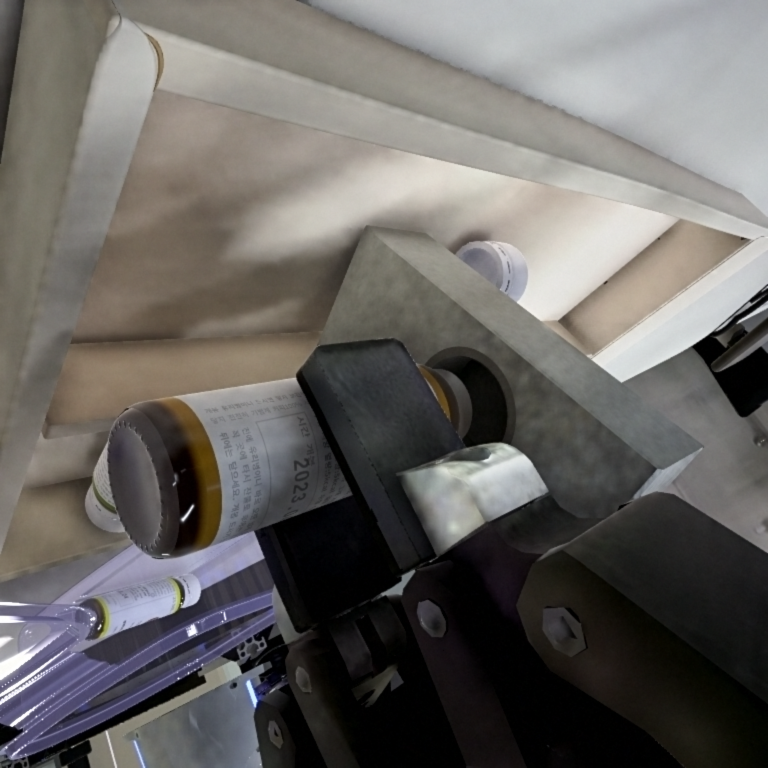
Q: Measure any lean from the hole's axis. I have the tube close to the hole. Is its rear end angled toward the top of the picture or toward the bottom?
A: Bottom
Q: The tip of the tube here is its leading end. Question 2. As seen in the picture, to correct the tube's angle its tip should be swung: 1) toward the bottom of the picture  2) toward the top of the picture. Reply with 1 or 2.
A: 1
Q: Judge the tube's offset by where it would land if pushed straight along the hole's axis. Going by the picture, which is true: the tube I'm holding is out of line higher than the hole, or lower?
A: higher
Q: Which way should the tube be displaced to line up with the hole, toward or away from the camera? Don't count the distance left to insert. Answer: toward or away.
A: toward
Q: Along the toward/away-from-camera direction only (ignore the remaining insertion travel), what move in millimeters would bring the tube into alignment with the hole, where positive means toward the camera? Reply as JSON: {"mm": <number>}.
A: {"mm": 4.6}
